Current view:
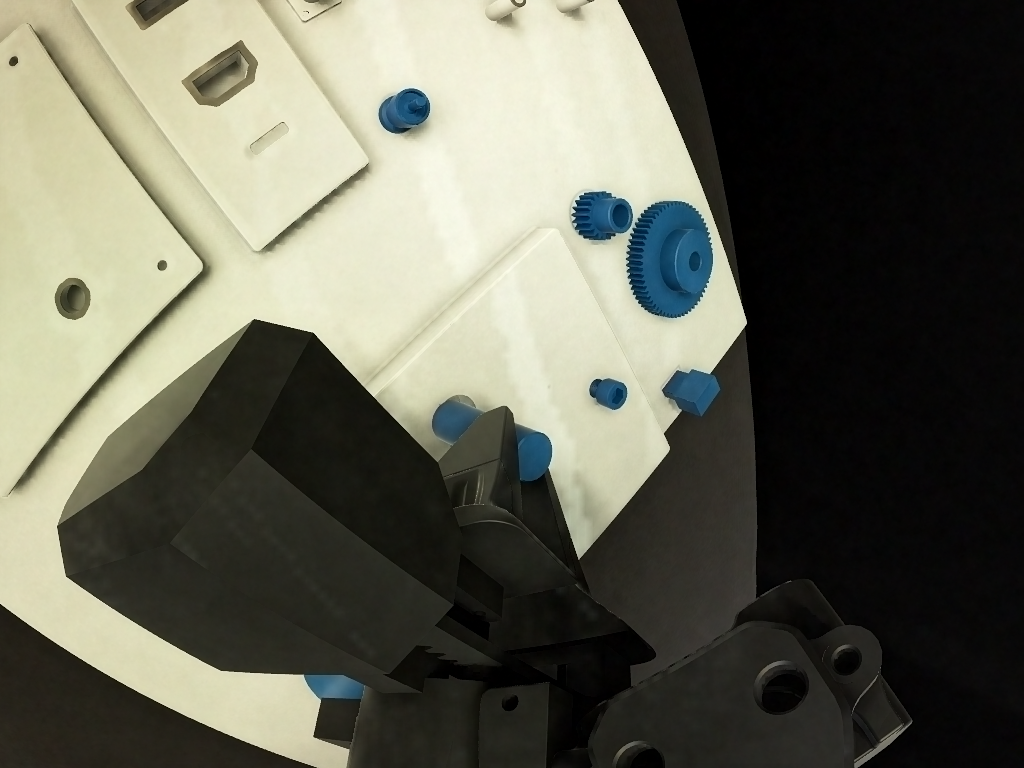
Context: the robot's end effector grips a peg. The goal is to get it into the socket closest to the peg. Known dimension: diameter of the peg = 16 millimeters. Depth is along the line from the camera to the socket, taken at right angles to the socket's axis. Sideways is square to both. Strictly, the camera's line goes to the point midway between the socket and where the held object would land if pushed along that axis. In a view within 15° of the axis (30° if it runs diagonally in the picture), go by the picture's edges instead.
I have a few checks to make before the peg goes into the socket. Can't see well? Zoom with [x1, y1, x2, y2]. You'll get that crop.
[360, 360, 540, 540]
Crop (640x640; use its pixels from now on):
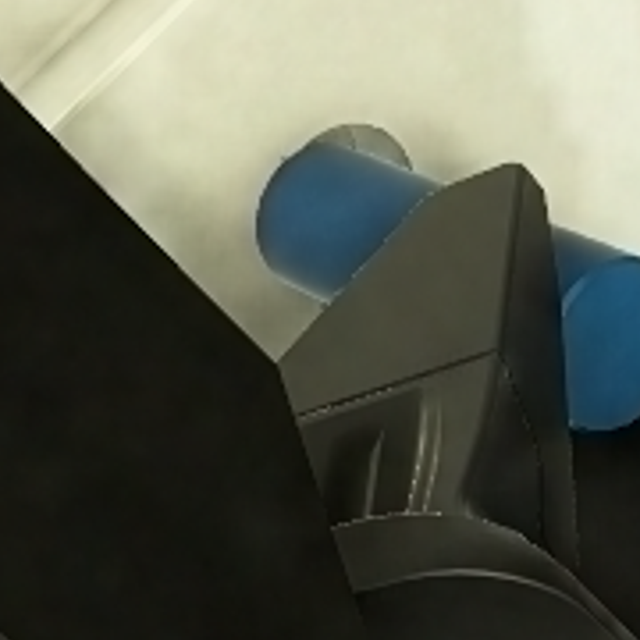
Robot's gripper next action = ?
Tilt the peg's back end 5.0° toward the bottom of the picture, pivoting on its leading end. Move the peg 3.2 mm toward the top of the picture and 4.9 mm further from the camera. Then slide it straight in.
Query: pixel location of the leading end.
(319, 215)
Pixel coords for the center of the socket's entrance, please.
(347, 198)
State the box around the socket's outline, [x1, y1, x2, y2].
[278, 125, 413, 271]
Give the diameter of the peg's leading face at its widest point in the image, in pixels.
151
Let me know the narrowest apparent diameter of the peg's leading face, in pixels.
123
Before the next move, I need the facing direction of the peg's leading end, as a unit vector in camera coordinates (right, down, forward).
[-0.62, -0.18, 0.77]
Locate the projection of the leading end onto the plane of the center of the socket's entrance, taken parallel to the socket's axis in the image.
(300, 203)
